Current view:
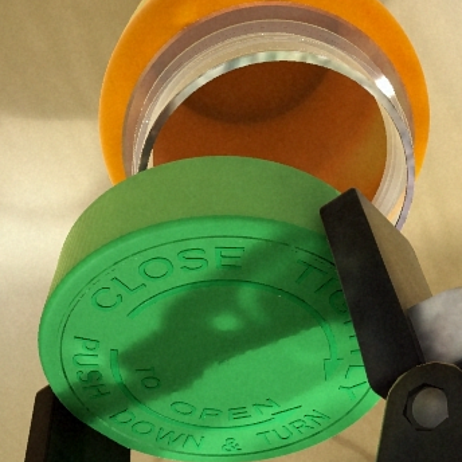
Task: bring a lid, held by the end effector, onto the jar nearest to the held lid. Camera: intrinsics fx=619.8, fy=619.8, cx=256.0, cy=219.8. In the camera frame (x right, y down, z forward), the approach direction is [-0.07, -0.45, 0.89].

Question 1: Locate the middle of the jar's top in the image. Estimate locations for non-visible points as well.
(278, 193)
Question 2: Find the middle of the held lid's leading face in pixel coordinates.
(223, 295)
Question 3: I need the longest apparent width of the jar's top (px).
281 px
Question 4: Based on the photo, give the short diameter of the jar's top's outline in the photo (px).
254 px
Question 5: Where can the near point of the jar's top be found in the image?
(265, 50)
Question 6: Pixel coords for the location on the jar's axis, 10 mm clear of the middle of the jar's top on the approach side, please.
(282, 213)
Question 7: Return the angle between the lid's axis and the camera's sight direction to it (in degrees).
44 degrees
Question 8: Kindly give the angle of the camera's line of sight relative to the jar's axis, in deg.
25 degrees
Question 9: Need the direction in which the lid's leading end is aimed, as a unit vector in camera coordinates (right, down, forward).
[-0.04, -0.60, 0.80]
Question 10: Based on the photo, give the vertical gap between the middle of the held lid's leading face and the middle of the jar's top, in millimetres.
11 mm
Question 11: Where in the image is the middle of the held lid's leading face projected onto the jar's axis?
(283, 216)
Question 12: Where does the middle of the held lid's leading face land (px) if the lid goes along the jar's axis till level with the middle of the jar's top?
(222, 267)
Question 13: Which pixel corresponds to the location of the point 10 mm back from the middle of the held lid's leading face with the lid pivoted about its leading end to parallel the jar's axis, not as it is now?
(224, 323)
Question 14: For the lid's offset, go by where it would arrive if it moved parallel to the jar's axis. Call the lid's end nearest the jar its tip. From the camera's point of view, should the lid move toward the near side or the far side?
Toward the near side.
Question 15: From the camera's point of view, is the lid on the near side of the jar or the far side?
The far side.
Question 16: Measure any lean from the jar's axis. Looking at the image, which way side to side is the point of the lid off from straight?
Right
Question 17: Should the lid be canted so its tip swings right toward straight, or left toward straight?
Left
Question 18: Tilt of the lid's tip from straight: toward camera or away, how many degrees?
Toward, 10°
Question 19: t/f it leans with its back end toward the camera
false
